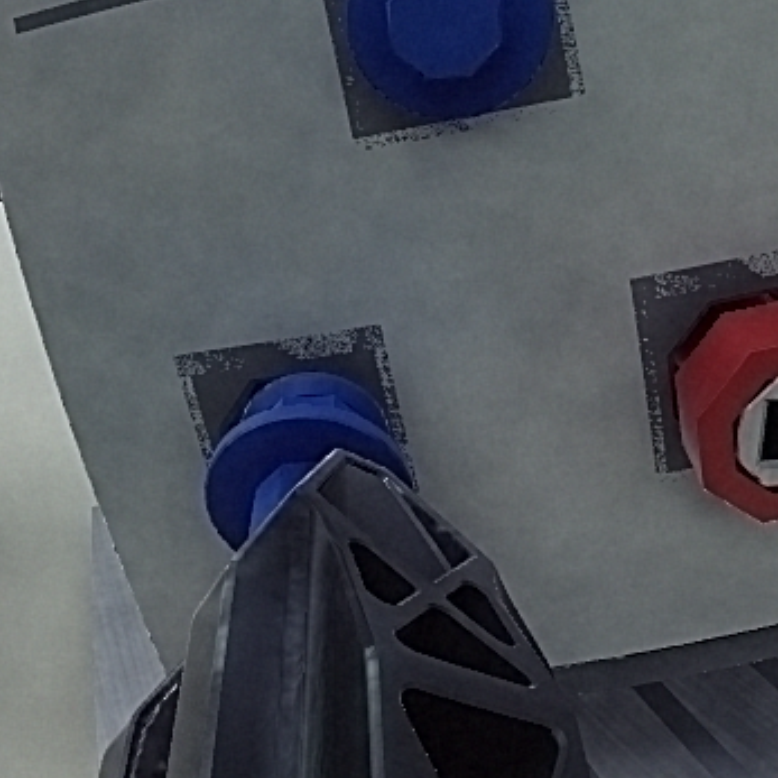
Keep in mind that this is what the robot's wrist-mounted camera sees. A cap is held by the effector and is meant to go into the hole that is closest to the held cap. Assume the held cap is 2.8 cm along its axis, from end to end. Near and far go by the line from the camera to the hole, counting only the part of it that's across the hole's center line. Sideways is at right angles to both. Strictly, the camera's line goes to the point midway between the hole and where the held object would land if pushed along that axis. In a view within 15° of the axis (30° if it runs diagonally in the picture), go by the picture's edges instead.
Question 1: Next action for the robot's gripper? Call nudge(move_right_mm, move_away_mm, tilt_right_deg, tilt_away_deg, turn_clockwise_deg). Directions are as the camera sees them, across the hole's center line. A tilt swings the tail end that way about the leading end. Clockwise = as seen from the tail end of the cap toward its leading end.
nudge(-0.6, 5.1, -8, -4, 0)
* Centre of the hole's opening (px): [303, 446]
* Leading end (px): [315, 427]
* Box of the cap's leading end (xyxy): [246, 367, 385, 483]
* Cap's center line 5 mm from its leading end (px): [313, 450]
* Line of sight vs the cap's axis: 33°
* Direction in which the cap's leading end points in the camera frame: [-0.05, -0.31, 0.95]
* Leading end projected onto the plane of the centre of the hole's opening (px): [320, 415]
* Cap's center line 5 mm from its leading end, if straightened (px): [308, 446]
